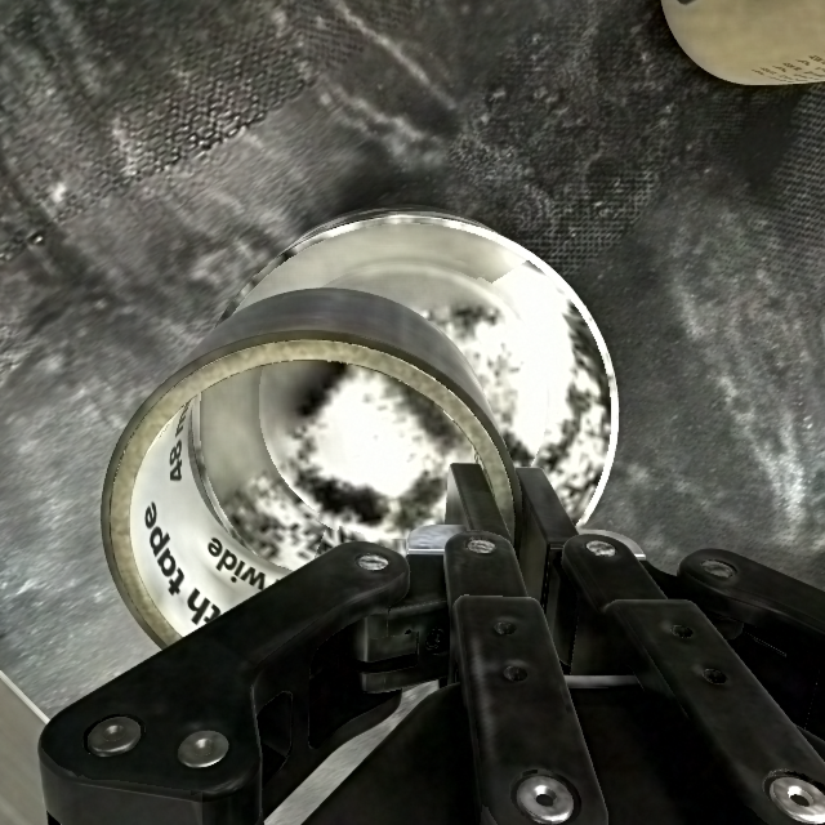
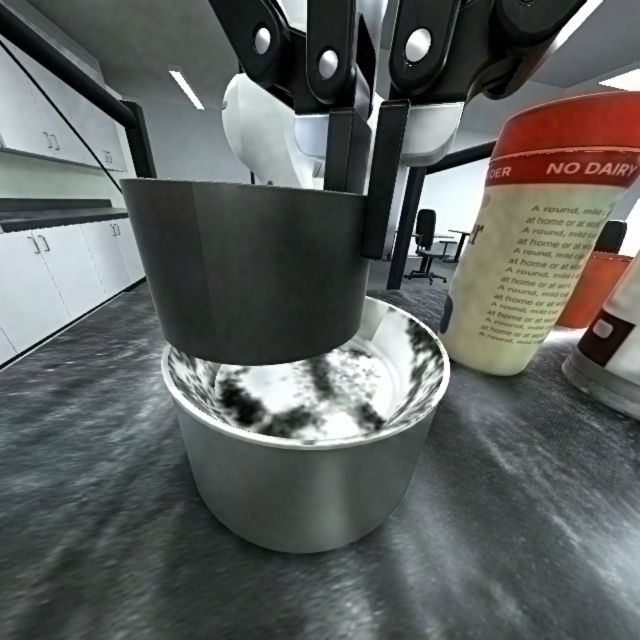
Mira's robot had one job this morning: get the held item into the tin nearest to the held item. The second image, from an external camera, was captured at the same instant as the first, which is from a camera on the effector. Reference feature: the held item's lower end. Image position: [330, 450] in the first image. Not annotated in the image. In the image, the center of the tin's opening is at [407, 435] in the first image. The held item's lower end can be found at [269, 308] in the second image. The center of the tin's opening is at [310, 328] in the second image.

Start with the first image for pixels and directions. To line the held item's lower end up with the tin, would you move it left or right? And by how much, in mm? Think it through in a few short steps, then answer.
Leading end at [330, 450], tin at [407, 435]
Gap along the axis ≈ 6.4 mm
Pushed straight in, it lands at [332, 442]
Its miss has a component of 75.0 px left
Scale that way ≈ 3.62 px/mm
Offset = 75.0 / 3.62 = 20.7 mm
So: Right, 20.7 mm
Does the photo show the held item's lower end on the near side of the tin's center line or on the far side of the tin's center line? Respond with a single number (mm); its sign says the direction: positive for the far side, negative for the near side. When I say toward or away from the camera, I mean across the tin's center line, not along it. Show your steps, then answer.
The first image: leading end at [330, 450], tin at [407, 435]
The second image: leading end at [269, 308], tin at [310, 328]
Let g be the gap along the axis, d the offset away from the first image's camera, and s the offset to the right in the first image
s ≈ -20.8 mm
In the first image it looks 1.7 mm out along the axis: 0.34 g + 0.93 d + 0.14 s = 1.7
In the second image it looks 8.6 mm out along the axis: 0.88 g - 0.44 d - 0.19 s = 8.6
Solving: g = 6.6 mm, d = 2.6 mm
So: 2.6
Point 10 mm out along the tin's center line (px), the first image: [409, 448]
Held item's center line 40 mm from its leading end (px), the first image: [319, 518]
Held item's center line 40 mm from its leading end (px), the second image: [264, 216]
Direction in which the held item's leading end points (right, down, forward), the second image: [-0.05, 0.89, 0.45]
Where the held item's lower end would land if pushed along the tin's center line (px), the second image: [269, 320]
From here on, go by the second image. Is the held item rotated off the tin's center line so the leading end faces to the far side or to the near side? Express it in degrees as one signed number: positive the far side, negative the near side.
0
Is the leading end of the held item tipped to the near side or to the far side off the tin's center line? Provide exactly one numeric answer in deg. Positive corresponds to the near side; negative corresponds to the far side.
0
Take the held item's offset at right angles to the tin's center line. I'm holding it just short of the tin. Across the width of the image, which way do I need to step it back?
To the right.
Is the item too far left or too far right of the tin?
left
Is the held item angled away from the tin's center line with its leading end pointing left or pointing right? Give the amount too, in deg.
Right, 1°
